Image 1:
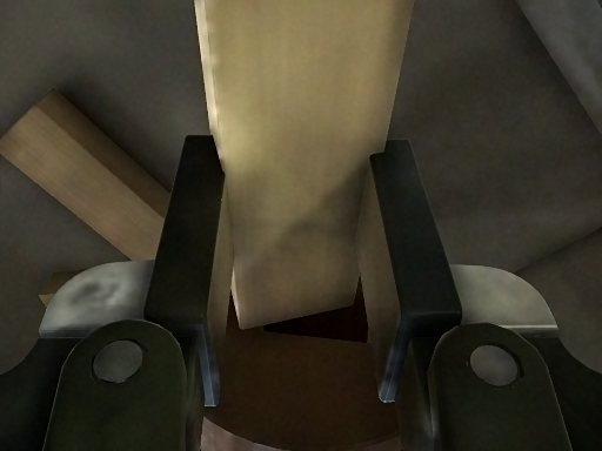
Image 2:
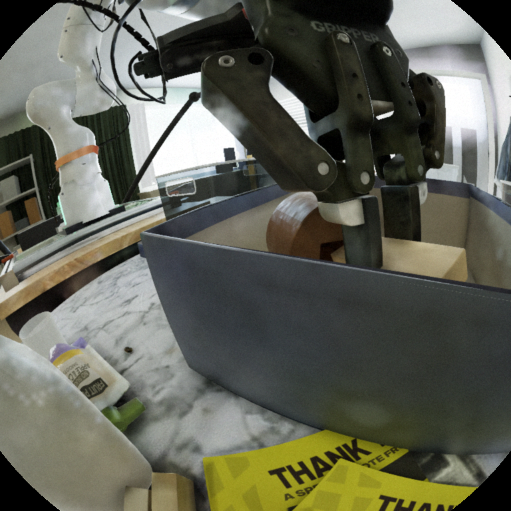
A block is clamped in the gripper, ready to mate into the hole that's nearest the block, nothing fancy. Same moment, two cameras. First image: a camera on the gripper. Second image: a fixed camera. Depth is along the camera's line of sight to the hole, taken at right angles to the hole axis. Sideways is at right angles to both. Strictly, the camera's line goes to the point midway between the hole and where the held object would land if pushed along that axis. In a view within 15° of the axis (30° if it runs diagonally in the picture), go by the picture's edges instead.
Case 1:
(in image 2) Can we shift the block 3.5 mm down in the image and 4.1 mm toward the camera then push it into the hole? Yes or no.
No. Swing the block's back end 10° down in the image and 10° away from the camera, pivoting on its leading end. Turn it 23° clockwise, as seen from its back end. Then make that move, and push it straight in.
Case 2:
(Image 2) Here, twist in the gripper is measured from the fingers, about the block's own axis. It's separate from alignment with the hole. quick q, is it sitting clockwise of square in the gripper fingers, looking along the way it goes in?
no
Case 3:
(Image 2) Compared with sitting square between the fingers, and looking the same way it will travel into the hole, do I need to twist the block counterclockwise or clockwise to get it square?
clockwise
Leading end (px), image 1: (289, 290)
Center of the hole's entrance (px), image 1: (313, 309)
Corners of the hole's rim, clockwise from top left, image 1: (262, 280), (373, 291), (371, 343), (248, 329)
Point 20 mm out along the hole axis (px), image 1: (316, 241)
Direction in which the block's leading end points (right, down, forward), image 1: [-0.03, 0.64, 0.77]
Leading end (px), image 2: (349, 253)
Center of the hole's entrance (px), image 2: (337, 252)
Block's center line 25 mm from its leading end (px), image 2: (374, 259)
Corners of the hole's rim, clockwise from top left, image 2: (320, 243), (354, 238), (351, 260), (319, 267)
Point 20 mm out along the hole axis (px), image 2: (356, 264)
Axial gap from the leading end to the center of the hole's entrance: 5.8 mm
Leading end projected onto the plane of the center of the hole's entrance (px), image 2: (343, 250)
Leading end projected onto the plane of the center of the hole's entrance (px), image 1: (289, 309)
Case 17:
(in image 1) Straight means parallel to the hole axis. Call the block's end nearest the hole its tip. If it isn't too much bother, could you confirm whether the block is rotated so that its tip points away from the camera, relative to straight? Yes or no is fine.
Yes
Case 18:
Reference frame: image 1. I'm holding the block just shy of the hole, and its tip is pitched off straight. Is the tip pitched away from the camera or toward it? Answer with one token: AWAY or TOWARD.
AWAY
